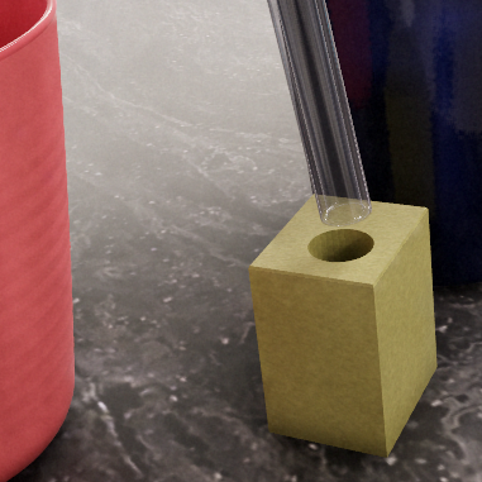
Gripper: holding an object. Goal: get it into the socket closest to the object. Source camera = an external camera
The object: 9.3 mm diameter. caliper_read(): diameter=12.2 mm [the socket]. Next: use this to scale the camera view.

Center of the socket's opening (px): x=340, y=245
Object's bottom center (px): x=346, y=213
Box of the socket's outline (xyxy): [307, 229, 374, 262]
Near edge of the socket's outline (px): x=342, y=262
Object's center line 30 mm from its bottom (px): x=309, y=58
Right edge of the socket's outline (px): x=374, y=242
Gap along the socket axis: 8.6 mm
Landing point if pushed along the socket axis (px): x=350, y=256
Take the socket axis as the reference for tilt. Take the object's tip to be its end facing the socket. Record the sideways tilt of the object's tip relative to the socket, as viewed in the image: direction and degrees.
Right, 7°
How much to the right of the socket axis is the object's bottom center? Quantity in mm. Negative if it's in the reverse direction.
1.5
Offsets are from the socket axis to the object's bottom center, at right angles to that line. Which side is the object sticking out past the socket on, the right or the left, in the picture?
right
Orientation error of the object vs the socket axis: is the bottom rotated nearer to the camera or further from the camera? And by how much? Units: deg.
0°
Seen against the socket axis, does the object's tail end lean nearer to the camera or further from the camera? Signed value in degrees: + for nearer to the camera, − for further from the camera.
0
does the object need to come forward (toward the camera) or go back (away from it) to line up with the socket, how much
back, 4.4 mm
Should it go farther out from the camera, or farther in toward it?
Farther out from the camera, 4.4 mm.
